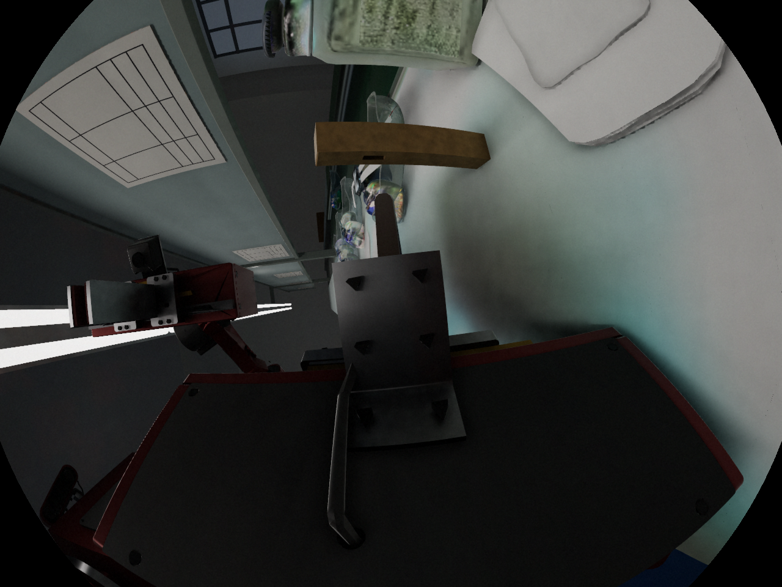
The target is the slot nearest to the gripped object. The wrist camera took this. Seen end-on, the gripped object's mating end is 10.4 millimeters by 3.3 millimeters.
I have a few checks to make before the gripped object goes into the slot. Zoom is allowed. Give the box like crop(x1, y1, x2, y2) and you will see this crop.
crop(310, 130, 460, 280)
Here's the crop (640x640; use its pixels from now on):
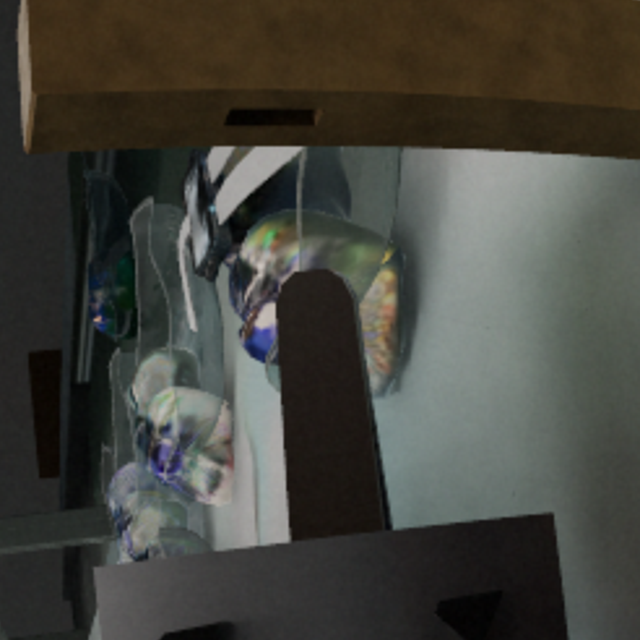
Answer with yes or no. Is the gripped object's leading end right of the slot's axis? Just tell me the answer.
Yes
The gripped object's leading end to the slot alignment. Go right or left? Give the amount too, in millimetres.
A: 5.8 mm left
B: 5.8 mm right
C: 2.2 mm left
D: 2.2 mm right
C
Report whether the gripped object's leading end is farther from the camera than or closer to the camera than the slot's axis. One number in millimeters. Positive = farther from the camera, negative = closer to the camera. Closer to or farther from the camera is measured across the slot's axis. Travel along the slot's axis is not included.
8.3
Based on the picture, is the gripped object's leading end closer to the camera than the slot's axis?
No
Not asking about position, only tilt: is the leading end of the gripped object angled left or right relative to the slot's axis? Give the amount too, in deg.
Right, 1°
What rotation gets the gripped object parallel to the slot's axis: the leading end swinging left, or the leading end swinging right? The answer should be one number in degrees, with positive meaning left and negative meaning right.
1
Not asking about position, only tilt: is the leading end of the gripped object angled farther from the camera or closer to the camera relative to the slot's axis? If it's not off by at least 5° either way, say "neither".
Closer
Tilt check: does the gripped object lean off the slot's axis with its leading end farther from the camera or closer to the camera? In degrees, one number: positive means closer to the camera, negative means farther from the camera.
17
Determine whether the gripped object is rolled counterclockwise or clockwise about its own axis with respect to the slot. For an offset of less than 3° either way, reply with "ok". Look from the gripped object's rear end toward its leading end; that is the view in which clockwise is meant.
Counterclockwise
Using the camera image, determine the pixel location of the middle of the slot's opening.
(273, 117)
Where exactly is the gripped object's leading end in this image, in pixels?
(313, 270)
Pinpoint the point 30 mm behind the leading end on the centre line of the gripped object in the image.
(340, 509)
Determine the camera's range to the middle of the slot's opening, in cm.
15.2 cm
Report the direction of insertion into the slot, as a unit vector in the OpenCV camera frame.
[-0.13, -0.99, 0.00]
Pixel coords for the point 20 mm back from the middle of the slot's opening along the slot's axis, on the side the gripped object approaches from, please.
(294, 268)
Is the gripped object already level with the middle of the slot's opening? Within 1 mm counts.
No
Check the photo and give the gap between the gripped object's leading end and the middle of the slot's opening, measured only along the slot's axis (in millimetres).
17.5 mm
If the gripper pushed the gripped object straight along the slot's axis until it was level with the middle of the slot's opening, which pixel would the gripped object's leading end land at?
(295, 143)
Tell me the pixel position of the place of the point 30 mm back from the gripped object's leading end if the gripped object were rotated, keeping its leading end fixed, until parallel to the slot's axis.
(345, 508)
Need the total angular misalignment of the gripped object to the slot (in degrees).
17°
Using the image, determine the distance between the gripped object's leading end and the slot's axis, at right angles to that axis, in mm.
8.6 mm
